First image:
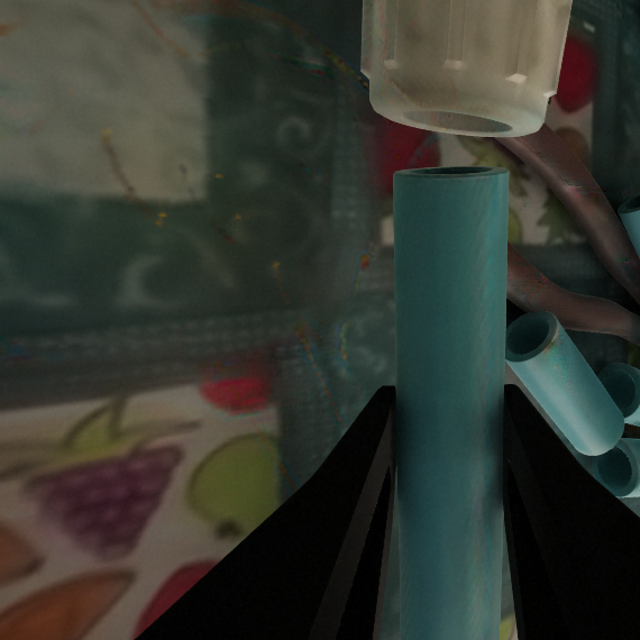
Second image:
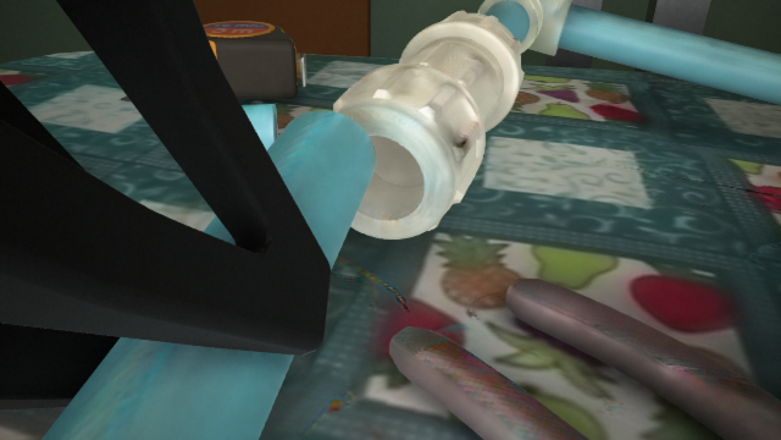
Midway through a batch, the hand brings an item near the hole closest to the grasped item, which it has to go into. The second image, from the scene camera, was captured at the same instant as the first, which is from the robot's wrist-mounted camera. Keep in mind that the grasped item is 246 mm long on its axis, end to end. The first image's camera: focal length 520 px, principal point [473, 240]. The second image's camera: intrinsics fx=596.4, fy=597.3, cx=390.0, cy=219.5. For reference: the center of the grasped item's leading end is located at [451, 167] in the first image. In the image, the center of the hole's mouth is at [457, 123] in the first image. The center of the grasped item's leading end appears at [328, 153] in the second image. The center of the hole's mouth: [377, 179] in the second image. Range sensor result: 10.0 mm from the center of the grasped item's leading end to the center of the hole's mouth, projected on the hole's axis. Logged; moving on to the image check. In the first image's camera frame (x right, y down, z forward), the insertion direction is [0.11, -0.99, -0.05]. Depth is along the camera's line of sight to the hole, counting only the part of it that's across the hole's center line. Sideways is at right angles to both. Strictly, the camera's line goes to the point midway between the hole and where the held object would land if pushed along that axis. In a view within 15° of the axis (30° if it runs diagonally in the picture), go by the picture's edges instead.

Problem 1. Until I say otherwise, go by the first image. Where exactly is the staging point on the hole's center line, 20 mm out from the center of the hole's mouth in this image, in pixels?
[446, 220]

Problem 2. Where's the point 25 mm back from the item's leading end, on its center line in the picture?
[450, 300]

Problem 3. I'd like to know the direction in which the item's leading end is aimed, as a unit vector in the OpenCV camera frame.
[0.01, -0.98, -0.18]

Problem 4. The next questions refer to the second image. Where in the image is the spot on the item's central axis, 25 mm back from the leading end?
[291, 217]

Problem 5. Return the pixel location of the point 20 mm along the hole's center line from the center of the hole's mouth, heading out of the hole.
[342, 222]

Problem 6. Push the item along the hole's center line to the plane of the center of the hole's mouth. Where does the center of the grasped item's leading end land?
[347, 136]

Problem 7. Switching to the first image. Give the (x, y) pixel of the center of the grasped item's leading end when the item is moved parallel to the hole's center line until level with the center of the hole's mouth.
[457, 111]

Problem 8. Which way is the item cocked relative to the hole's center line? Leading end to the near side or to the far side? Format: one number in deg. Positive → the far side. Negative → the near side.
-7

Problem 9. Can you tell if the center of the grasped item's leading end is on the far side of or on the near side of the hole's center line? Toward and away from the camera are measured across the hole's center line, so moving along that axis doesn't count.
near side

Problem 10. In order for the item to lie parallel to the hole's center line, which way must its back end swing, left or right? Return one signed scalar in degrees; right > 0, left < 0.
-6

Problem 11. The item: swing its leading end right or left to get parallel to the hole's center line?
right
